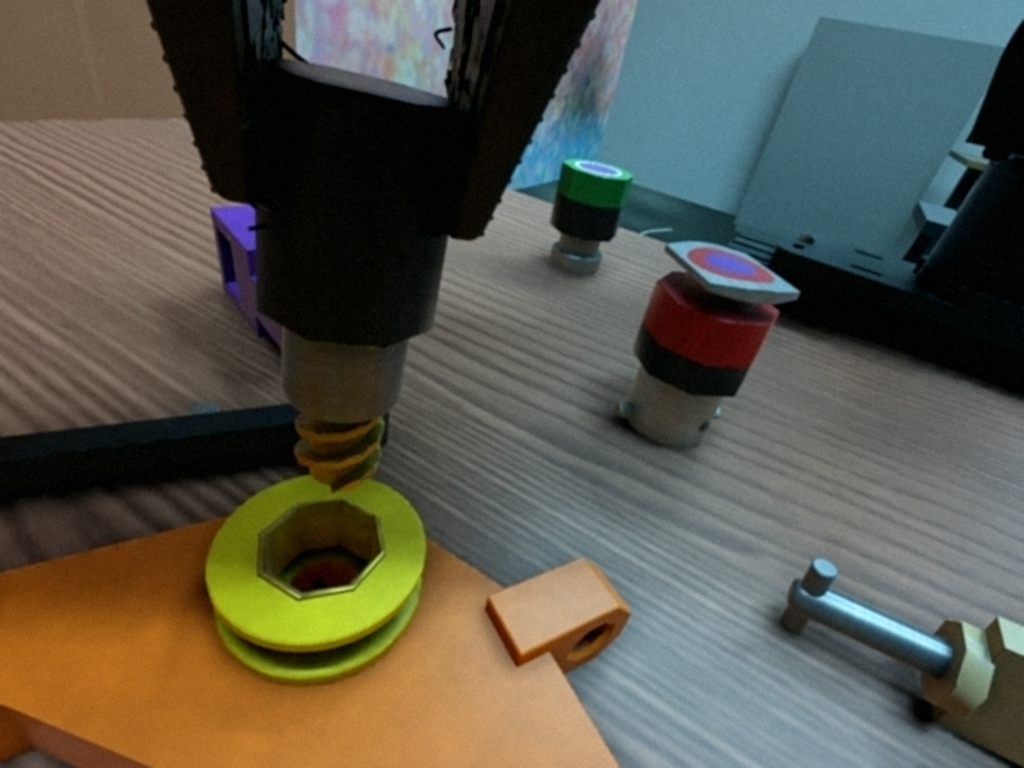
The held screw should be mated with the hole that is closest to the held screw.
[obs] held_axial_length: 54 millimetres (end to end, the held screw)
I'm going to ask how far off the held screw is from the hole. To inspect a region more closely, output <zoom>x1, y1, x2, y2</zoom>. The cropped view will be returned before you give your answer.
<zoom>30, 140, 540, 650</zoom>
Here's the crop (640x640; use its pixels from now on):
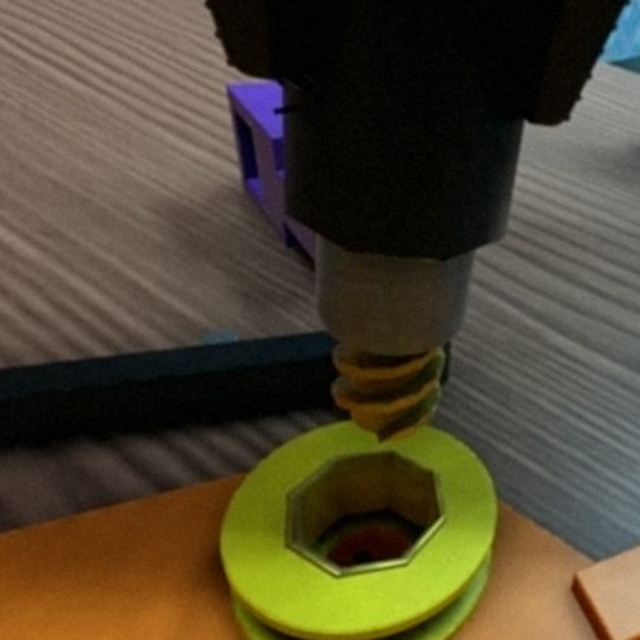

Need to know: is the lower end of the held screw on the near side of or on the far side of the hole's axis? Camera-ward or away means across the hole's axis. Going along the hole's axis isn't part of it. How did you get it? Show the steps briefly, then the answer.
Bottom at (385, 413), hole at (367, 505)
Gap along the axis ≈ 14.5 mm
Pushed straight in, it lands at (386, 491)
Its miss has a component of 12.0 px to the far side
Scale that way ≈ 5.97 px/mm
Offset = 12.0 / 5.97 = 2.0 mm
Answer: far side

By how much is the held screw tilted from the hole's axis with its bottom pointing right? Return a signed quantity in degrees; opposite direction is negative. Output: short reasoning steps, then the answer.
Bottom at (385, 413)
30 mm back along its center line: (403, 189)
If it were straight, that would be at (384, 192)
The difference has a component of 19.3 px right
At about 10.53 px/mm, that's 19.3 / 10.53 = 1.8 mm
Its upper end leans asin(1.8 / 30) = 3° that way, so its bottom points left
Answer: -3

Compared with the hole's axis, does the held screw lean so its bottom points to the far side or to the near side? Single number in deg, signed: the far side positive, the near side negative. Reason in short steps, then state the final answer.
Bottom at (385, 413)
30 mm back along its center line: (403, 189)
If it were straight, that would be at (384, 192)
The difference has a component of 4.1 px to the far side
At about 4.46 px/mm, that's 4.1 / 4.46 = 0.9 mm
Its upper end leans asin(0.9 / 30) = 2° that way, so its bottom points to the near side
Answer: -2
